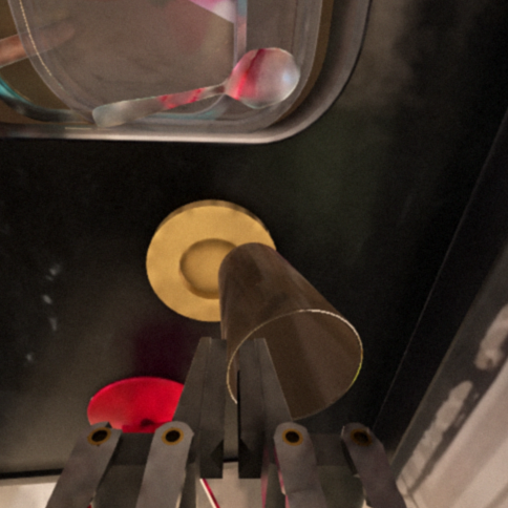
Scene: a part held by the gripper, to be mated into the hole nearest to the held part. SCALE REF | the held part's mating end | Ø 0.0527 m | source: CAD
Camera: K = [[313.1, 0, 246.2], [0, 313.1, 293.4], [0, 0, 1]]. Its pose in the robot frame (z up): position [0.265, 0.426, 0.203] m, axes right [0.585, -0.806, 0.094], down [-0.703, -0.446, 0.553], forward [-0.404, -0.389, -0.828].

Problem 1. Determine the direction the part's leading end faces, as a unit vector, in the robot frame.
[-0.13, 0.00, -0.99]
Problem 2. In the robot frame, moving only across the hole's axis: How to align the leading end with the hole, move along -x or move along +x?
-x
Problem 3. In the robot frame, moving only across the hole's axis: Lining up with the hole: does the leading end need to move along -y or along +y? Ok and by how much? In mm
24 mm +y
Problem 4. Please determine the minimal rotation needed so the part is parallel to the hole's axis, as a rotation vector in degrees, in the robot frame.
[0, -8, 0]
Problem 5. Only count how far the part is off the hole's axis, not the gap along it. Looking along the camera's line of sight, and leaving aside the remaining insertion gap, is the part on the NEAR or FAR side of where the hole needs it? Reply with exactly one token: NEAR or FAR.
FAR
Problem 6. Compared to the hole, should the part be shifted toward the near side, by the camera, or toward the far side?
Toward the near side, 4 mm.
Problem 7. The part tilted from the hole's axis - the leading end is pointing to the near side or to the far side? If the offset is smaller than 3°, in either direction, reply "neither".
Far side
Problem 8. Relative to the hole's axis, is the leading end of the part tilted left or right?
Left
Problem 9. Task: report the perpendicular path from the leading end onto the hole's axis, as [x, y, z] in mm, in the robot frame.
[-15.6, 23.9, 0.0]
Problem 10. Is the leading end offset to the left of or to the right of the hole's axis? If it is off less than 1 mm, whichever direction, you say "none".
Right
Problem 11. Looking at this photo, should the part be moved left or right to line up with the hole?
It should be moved left.
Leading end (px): (251, 273)
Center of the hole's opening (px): (213, 270)
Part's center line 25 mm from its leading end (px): (257, 288)
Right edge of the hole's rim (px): (248, 267)
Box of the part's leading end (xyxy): [218, 241, 283, 302]
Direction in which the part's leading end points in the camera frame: [-0.17, -0.45, 0.88]
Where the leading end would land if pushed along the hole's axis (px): (250, 270)
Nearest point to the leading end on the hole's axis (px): (213, 273)
